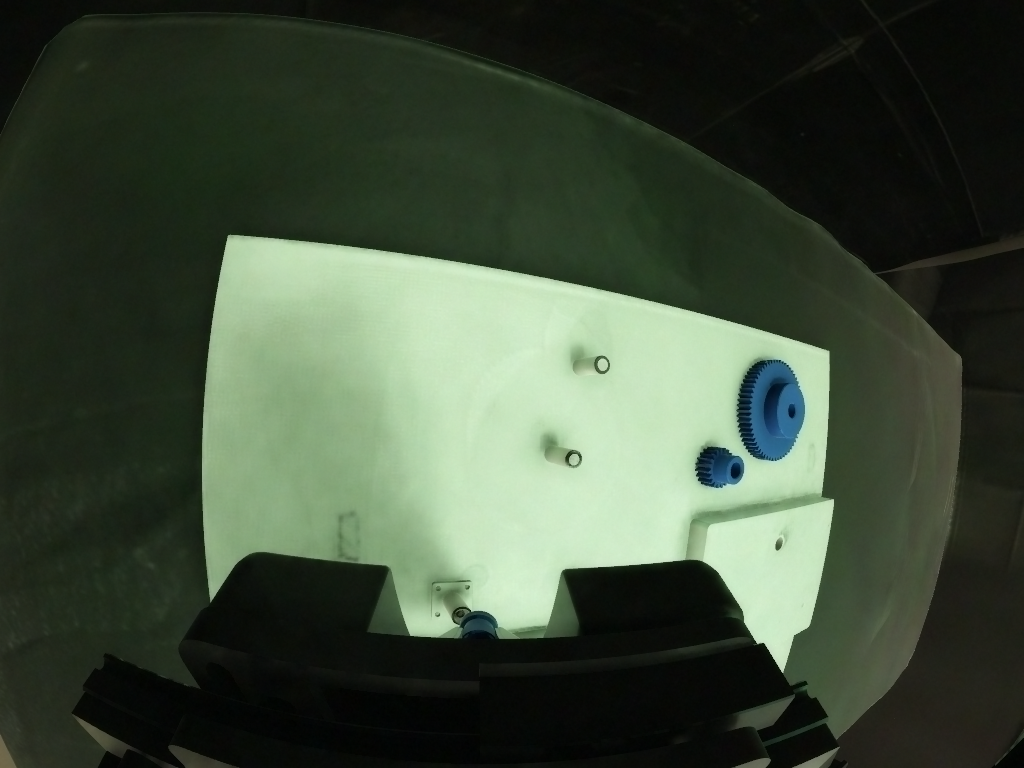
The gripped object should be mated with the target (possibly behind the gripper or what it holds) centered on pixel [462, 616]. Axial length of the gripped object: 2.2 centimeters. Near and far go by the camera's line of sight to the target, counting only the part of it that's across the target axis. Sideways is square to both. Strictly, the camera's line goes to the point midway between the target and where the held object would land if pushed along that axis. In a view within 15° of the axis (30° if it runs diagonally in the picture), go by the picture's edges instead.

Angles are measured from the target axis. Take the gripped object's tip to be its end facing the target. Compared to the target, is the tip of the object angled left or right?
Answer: Right.

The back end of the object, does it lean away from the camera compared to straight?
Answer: No

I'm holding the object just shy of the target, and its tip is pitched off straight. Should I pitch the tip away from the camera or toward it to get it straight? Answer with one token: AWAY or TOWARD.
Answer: TOWARD

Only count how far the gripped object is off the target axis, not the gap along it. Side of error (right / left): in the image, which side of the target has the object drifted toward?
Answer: Right

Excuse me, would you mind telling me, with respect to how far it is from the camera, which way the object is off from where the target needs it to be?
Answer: Too far from the camera

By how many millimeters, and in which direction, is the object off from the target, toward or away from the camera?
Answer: 1.6 mm away from the camera

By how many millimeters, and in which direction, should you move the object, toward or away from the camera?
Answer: 1.6 mm toward the camera
